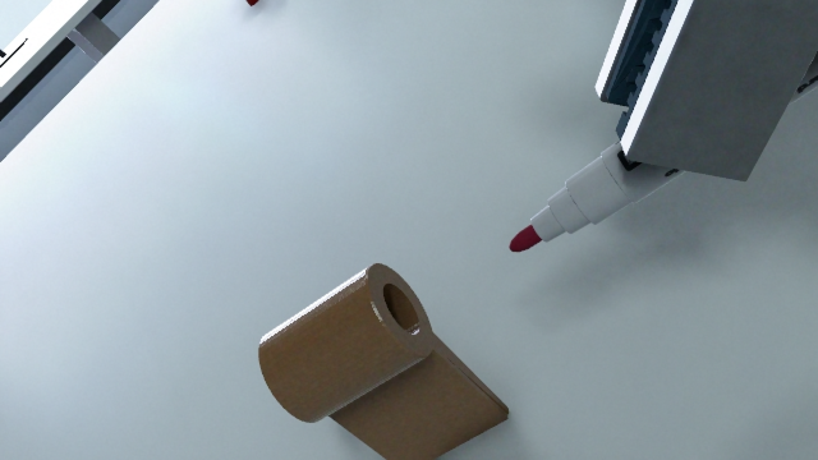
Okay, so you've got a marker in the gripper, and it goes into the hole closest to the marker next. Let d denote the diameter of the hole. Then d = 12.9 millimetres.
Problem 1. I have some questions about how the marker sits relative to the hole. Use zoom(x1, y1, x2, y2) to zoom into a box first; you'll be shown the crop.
zoom(280, 30, 710, 460)
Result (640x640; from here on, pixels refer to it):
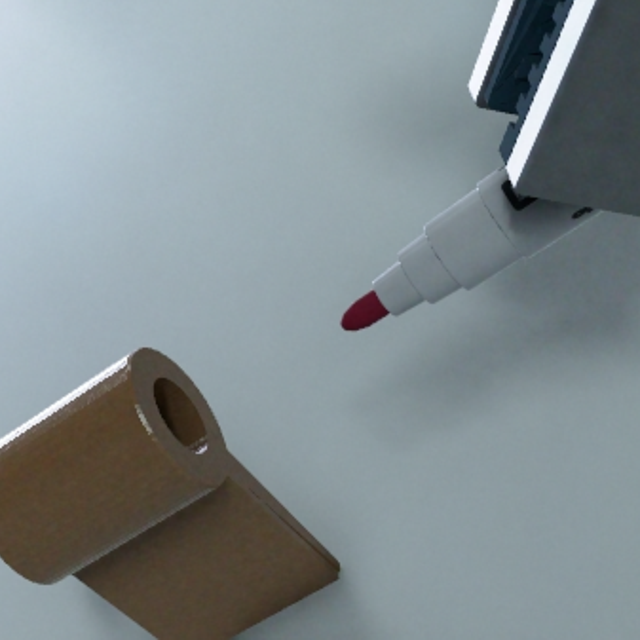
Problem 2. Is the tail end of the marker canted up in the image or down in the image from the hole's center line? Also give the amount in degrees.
1° up
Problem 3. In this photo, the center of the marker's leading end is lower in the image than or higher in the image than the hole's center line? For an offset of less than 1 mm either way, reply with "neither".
lower
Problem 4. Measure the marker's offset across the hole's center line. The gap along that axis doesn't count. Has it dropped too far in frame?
Yes
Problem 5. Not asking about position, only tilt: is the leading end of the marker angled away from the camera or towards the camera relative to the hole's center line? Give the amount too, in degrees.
1° away
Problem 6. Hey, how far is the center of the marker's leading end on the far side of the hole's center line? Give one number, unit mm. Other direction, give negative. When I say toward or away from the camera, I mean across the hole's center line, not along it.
1
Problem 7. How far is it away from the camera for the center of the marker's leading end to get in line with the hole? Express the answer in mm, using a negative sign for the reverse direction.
-1
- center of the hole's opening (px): (180, 415)
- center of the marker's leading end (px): (342, 327)
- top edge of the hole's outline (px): (158, 378)
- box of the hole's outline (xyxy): [153, 377, 207, 453]
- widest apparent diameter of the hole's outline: 87 px
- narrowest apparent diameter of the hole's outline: 34 px
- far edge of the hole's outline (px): (194, 406)
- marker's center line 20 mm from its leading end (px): (460, 249)
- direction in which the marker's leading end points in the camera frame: [-0.76, 0.54, 0.35]
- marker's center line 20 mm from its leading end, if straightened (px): (462, 252)
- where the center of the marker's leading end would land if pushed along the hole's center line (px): (188, 423)
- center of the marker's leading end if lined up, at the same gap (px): (335, 318)
